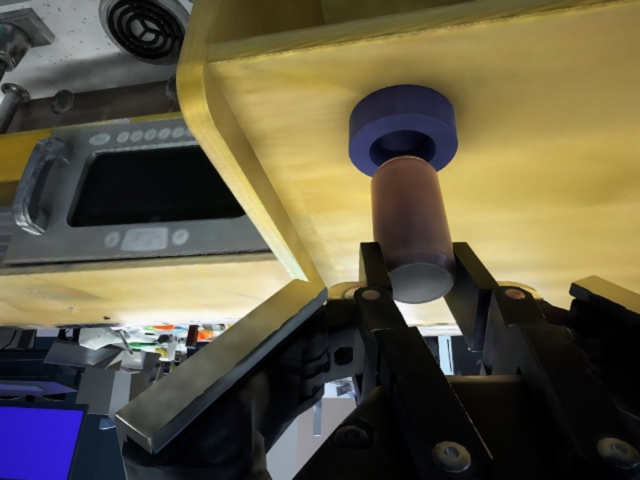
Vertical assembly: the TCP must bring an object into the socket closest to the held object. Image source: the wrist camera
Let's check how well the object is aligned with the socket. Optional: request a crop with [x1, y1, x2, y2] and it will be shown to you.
[280, 70, 570, 360]
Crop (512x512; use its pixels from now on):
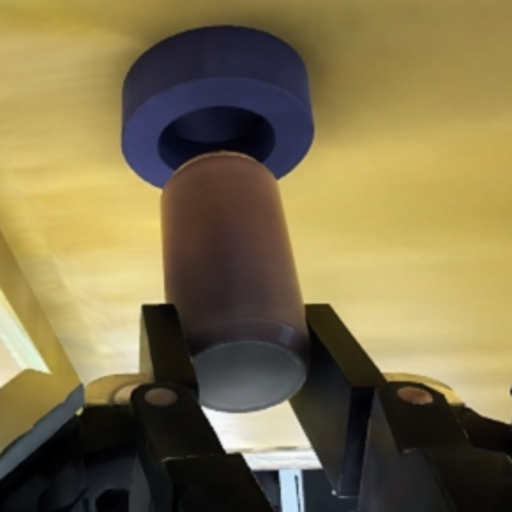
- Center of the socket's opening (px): [215, 144]
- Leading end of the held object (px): [218, 191]
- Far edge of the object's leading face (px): [220, 230]
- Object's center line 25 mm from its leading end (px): [228, 268]
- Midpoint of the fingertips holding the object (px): [231, 340]
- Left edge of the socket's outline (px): [157, 149]
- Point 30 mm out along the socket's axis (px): [220, 250]
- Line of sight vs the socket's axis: 52 degrees
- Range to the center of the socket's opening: 20.9 cm
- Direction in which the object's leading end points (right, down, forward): [0.04, -0.74, 0.67]
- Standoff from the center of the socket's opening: 16 mm
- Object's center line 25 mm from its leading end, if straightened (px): [222, 286]
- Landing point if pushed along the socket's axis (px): [215, 137]
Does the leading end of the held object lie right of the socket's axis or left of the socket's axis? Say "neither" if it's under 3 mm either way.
neither
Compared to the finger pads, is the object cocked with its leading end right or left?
Right
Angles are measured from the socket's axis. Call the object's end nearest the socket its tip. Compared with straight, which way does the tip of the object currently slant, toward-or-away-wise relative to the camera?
Away from the camera
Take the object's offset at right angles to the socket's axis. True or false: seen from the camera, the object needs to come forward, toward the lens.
False
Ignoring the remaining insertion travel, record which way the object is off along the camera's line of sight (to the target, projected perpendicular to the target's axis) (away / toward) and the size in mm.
Toward, 3 mm
